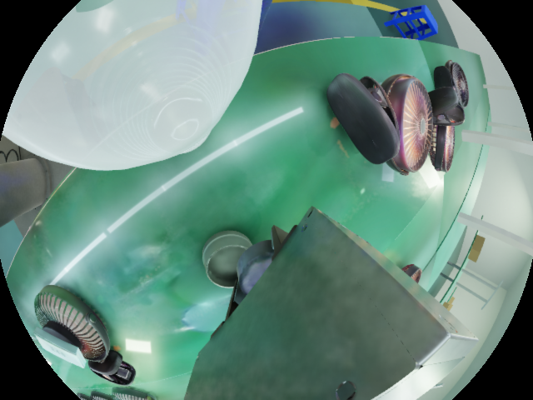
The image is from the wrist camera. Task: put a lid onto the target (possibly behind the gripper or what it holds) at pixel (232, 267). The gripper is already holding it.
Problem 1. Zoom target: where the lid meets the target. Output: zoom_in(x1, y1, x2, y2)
zoom_in(160, 160, 340, 340)
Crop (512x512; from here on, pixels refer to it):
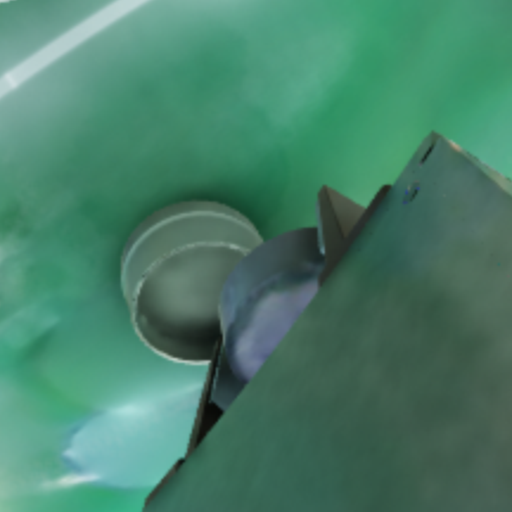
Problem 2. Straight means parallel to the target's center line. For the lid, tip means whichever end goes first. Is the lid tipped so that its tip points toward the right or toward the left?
Its tip points toward the right.
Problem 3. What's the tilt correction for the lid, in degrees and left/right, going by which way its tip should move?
7° left
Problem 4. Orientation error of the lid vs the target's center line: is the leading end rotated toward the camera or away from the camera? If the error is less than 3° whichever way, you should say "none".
none
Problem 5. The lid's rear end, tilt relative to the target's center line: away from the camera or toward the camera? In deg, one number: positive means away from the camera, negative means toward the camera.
0
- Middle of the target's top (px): (206, 306)
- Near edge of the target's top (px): (175, 246)
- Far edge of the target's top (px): (234, 356)
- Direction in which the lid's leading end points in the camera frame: [-0.23, -0.31, 0.92]
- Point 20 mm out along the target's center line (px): (217, 338)
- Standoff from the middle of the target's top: 22.4 mm
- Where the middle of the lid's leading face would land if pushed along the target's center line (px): (288, 270)
